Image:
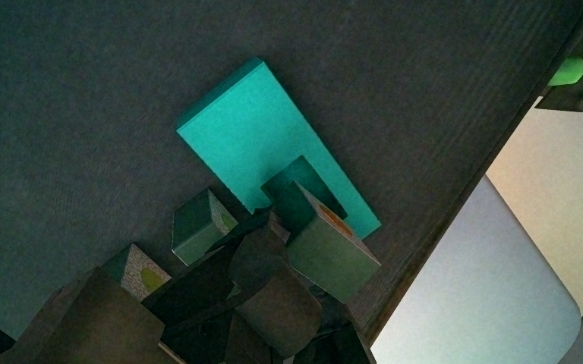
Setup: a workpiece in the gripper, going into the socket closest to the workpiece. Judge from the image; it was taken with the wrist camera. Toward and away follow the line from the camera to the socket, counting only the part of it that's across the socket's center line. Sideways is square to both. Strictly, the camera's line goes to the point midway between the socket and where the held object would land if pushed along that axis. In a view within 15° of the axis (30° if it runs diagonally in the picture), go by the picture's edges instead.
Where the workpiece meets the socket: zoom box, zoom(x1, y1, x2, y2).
zoom(210, 120, 380, 290)
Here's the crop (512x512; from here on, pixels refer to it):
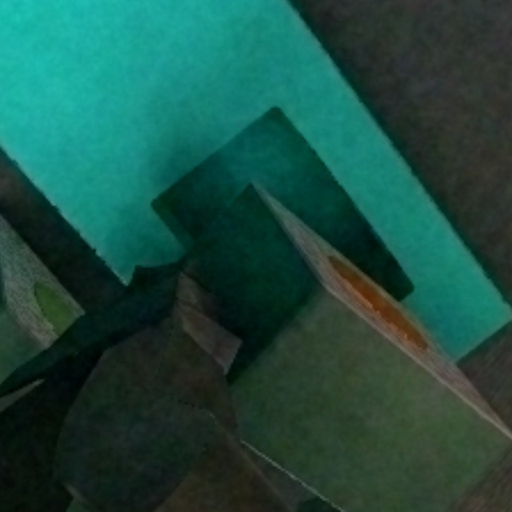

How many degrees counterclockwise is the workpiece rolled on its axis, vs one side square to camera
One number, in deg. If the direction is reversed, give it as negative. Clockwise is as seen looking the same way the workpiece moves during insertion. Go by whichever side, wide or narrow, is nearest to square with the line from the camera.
18

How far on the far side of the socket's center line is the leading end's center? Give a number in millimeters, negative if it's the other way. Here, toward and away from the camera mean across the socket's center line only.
6.0

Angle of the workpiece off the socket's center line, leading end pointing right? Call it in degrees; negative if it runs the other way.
-1

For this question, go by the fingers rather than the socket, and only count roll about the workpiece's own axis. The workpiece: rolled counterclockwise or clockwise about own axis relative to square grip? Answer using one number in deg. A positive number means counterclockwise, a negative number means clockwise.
13

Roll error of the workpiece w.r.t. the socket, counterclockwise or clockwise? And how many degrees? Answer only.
Counterclockwise, 11°

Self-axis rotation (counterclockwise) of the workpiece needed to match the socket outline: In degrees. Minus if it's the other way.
-11

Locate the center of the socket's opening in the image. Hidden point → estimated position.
(288, 248)

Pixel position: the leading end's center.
(290, 301)

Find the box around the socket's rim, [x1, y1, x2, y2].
[146, 102, 418, 380]

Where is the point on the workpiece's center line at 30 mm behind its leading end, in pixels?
(351, 402)

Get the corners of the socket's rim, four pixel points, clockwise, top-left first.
(146, 204), (278, 102), (418, 287), (297, 380)

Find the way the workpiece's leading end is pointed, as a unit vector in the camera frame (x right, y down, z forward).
[-0.23, -0.34, 0.91]

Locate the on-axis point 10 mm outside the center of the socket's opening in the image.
(306, 276)

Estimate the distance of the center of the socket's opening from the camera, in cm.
18.4 cm

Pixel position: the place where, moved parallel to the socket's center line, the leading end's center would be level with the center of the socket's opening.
(284, 291)

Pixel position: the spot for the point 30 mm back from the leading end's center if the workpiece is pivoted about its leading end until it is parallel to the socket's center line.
(350, 404)
